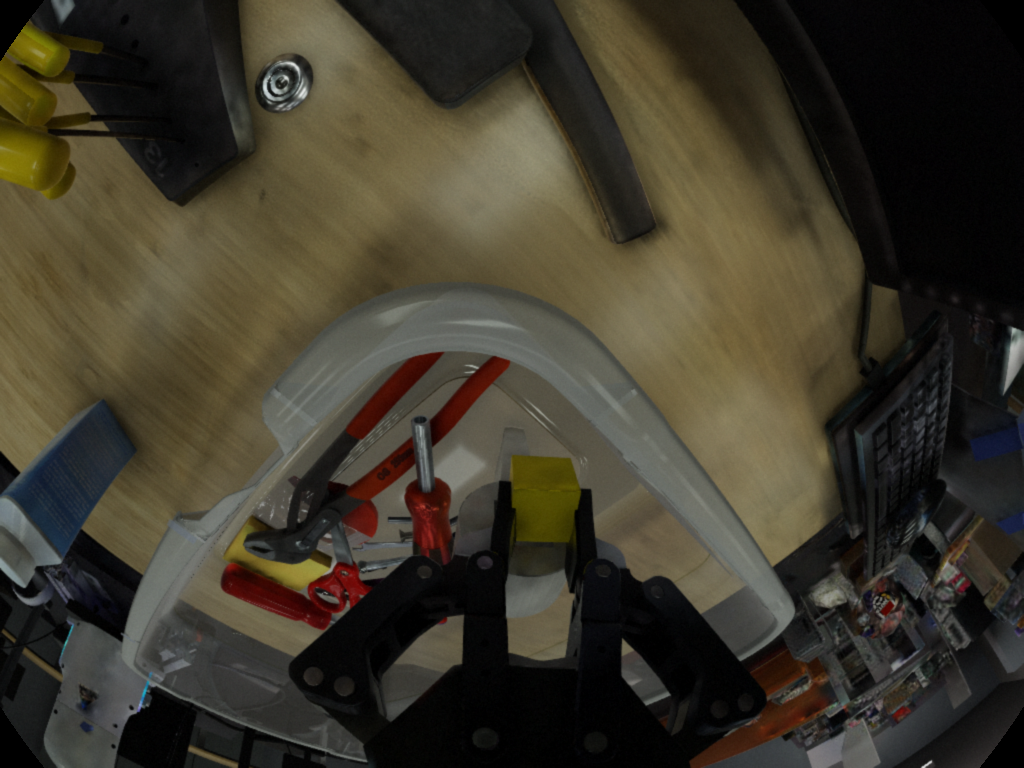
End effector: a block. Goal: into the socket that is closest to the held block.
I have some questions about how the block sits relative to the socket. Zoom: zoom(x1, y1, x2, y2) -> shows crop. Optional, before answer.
zoom(440, 410, 650, 620)
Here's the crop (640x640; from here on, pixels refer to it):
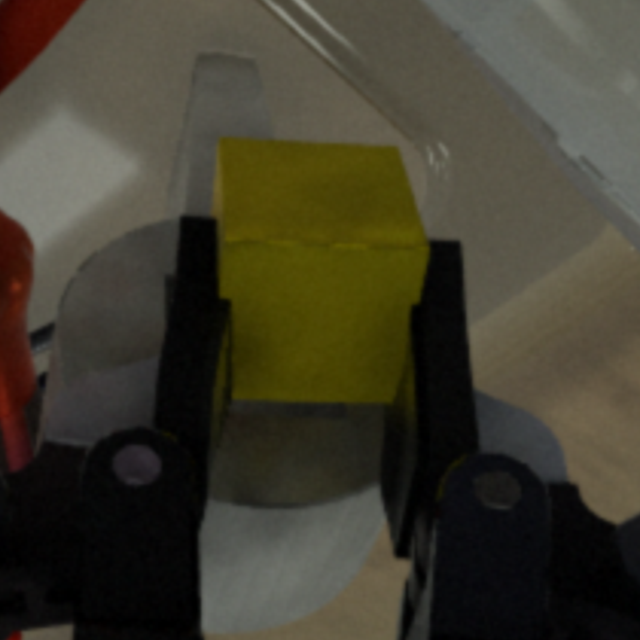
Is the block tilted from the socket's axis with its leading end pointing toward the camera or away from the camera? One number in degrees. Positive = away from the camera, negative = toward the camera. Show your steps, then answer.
Leading end at (296, 342)
20 mm back along its center line: (314, 222)
If it were straight, that would be at (331, 239)
The difference has a component of 13.7 px away from the camera
At about 5.05 px/mm, that's 13.7 / 5.05 = 2.7 mm
Its back end leans asin(2.7 / 20) = 8° that way, so its leading end points toward the camera
Answer: -8
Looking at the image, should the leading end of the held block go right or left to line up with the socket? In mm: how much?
5.8 mm left
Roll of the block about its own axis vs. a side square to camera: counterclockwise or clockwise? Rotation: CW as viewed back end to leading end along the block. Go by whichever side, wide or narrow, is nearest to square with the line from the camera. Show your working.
Across its leading end, its midline runs from (205, 338) to (385, 345)
Square to the camera, that would run from (206, 329) to (386, 354)
So it's rolled about 10° counterclockwise
Answer: counterclockwise
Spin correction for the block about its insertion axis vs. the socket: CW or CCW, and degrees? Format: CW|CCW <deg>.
CCW 2
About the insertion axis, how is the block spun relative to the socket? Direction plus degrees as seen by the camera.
CW 2°
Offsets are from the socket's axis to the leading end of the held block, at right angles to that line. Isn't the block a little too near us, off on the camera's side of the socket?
Yes
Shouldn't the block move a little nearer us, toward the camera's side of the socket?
No
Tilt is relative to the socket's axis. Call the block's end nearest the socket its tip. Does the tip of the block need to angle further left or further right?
Further left
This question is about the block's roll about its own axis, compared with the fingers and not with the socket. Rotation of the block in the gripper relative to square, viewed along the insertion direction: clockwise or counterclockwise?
Counterclockwise
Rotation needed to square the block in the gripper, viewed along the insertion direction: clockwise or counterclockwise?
Clockwise
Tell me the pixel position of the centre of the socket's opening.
(252, 345)
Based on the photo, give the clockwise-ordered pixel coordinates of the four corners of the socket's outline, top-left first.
(164, 274), (327, 289), (347, 420), (167, 406)
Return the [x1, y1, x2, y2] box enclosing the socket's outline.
[164, 274, 347, 420]
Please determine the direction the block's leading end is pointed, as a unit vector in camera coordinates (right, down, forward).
[-0.09, 0.94, 0.33]
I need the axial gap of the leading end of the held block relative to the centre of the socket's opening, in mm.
12.7
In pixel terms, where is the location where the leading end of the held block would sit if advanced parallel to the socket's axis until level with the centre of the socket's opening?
(276, 399)
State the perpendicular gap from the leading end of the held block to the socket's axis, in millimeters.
10.8
